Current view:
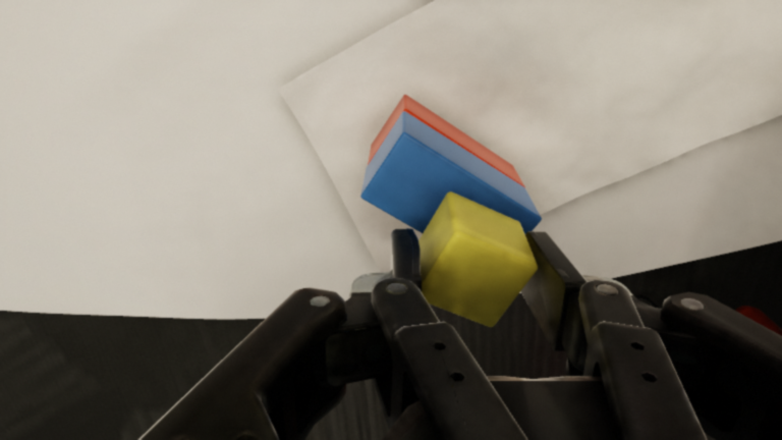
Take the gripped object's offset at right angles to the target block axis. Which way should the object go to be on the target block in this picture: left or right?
left
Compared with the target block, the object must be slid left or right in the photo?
Left
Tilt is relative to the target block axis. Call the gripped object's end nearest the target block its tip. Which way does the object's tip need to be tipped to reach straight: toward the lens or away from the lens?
Away from the lens, by 4°.
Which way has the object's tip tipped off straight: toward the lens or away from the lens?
Toward the lens, by 4°.
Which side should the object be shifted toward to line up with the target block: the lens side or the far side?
the lens side
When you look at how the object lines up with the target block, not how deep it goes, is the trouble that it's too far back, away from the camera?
Yes
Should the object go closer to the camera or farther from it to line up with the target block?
Closer
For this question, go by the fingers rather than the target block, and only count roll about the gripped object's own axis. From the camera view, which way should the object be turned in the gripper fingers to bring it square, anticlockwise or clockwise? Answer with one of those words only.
anticlockwise
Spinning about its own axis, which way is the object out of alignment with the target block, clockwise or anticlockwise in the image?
It's out anticlockwise.
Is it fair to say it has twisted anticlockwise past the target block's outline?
Yes
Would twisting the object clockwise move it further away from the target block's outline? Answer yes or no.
No
